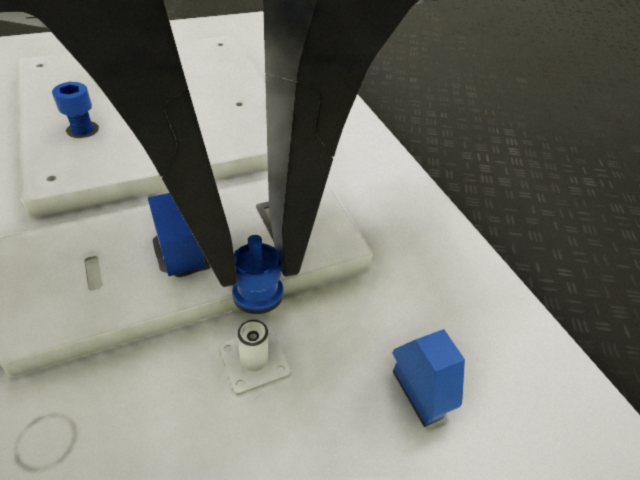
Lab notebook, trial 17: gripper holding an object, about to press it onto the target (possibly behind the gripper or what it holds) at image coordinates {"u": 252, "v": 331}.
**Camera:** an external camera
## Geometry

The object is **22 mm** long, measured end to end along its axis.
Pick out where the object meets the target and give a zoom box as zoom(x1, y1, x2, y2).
zoom(110, 210, 310, 410)
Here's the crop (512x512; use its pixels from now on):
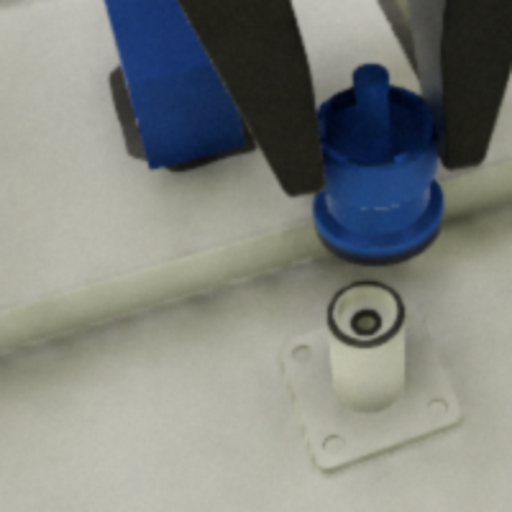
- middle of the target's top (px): (365, 311)
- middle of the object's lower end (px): (379, 219)
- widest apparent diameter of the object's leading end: 130 px
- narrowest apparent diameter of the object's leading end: 96 px
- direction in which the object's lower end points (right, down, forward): [-0.04, 0.75, 0.66]
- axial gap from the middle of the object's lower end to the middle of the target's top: 2 mm
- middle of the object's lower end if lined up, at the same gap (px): (365, 303)
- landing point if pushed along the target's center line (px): (379, 227)
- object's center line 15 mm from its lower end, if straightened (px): (377, 134)
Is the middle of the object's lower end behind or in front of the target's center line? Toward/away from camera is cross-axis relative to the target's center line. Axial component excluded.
behind
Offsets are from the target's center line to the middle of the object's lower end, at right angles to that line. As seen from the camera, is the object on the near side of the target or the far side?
far
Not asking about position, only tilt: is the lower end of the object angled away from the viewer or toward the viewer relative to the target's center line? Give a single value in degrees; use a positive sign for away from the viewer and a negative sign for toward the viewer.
-6.2
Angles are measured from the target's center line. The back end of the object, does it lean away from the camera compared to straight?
Yes
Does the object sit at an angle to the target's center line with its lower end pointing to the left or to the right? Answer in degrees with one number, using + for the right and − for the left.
1.2
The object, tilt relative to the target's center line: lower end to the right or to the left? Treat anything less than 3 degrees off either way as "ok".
ok
